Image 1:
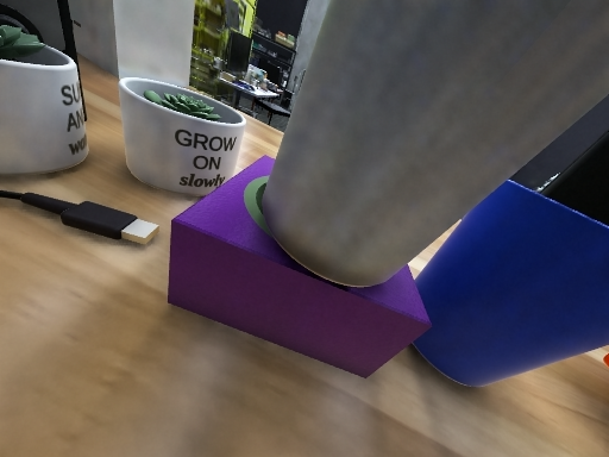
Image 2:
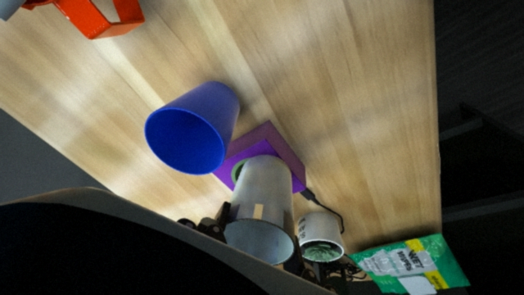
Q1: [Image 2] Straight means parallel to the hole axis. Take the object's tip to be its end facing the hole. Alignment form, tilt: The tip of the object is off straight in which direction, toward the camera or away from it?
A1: The tip is off straight by 5° away from the camera.
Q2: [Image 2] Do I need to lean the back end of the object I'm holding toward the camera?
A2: No.
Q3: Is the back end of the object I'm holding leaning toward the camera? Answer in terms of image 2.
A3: Yes.
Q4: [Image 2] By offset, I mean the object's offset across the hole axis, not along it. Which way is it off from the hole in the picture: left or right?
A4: Right
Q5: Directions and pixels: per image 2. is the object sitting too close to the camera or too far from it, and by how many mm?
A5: too close to the camera, 16 mm
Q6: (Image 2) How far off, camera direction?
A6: 16 mm too close to the camera.
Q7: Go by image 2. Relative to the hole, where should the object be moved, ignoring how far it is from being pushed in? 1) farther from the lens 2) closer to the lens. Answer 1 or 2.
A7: 1
